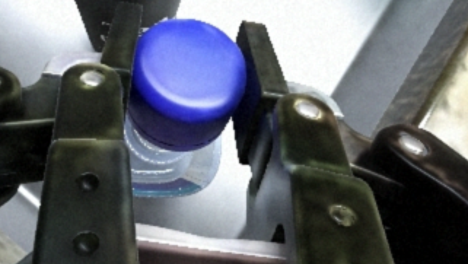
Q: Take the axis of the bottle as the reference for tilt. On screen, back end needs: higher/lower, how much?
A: Lower, 18°
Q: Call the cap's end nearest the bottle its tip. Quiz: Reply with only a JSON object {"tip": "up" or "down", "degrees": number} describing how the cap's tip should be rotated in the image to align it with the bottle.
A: {"tip": "up", "degrees": 18}
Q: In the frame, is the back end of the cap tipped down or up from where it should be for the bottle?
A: up
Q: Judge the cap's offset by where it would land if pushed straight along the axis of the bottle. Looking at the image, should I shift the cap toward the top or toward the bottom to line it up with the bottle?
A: Shift it toward the bottom of the image.
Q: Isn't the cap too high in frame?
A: Yes
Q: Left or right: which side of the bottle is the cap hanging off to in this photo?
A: right
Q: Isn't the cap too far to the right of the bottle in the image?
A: Yes
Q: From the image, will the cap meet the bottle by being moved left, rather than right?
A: Yes
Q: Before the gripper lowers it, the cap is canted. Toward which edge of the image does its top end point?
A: Right
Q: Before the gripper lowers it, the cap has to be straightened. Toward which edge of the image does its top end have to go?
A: Left
